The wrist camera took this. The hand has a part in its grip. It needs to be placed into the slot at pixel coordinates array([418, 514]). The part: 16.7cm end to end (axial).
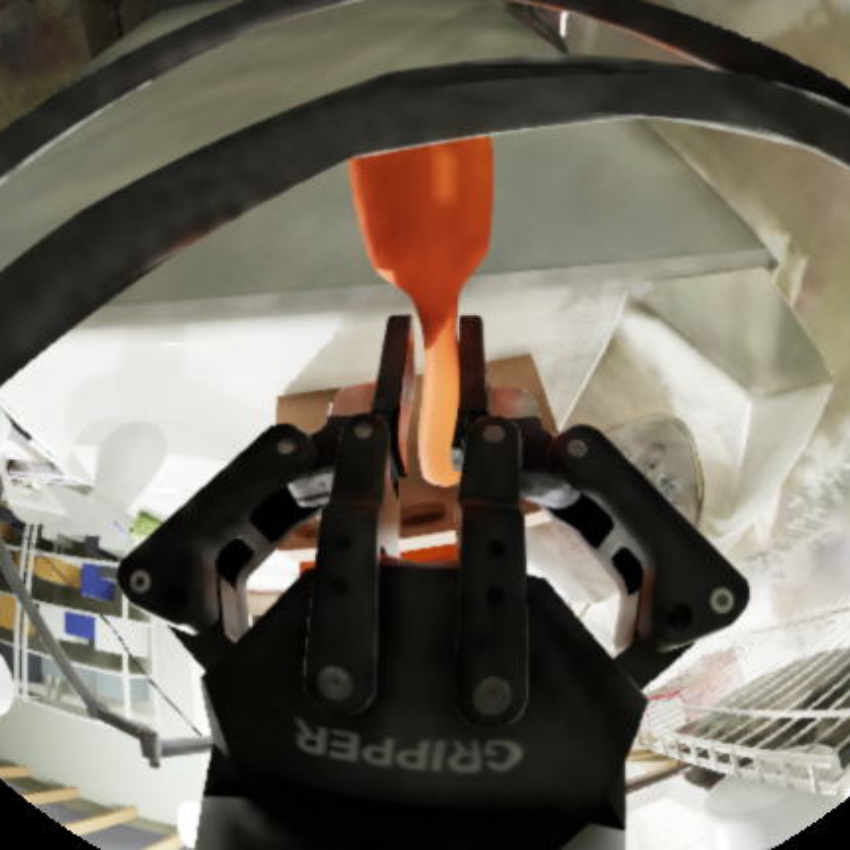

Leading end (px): x=448, y=480
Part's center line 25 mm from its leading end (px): x=445, y=451
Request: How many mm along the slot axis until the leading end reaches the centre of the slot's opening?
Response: Can't tell exactly at this size: probably 11 to 35 mm. A closer look would settle it.
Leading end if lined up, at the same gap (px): x=415, y=506
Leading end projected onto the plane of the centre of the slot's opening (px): x=449, y=489
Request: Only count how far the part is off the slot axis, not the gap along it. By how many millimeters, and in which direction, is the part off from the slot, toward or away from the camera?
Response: 8.9 mm away from the camera
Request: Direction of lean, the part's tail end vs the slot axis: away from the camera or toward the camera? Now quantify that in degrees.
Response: Away, 10°
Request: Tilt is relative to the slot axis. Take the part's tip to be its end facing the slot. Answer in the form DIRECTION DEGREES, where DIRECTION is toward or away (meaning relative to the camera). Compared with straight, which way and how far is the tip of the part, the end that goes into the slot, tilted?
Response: toward 10
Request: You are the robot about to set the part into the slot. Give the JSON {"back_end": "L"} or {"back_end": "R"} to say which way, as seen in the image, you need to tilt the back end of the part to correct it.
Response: {"back_end": "L"}
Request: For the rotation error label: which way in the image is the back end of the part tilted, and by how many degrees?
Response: Right, 3°
